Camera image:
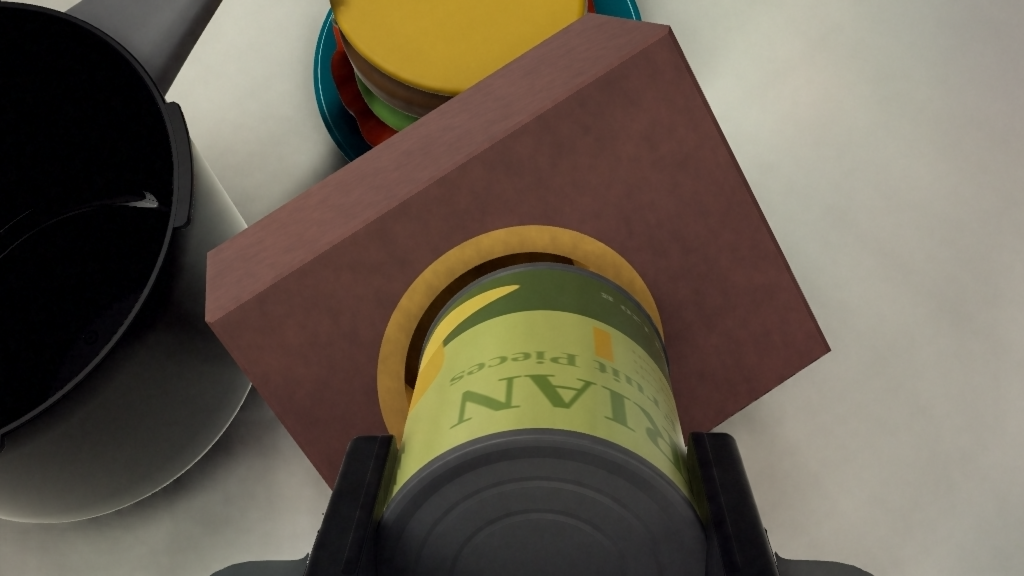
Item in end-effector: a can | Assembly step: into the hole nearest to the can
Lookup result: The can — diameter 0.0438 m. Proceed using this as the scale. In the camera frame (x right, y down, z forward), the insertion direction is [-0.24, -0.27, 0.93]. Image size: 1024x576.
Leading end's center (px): x=543, y=379
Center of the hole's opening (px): x=525, y=370
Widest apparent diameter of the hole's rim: 243 px
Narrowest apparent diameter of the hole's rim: 220 px
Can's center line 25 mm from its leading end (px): x=542, y=449
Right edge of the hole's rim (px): x=640, y=359
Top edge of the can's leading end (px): x=544, y=261
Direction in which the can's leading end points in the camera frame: [0.03, -0.36, 0.93]
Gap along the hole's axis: 11 mm
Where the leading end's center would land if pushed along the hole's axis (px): x=527, y=357
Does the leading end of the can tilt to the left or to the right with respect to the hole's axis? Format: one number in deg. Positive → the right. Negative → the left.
16
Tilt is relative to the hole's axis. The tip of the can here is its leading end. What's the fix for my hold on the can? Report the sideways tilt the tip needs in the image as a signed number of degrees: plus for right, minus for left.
-16°
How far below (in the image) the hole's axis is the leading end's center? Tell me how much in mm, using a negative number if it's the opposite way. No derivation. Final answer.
-2
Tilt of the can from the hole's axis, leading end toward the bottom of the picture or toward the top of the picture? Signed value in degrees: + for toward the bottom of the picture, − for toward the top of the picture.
-5
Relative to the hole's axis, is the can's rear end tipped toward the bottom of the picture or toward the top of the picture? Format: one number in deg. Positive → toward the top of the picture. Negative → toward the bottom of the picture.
-5
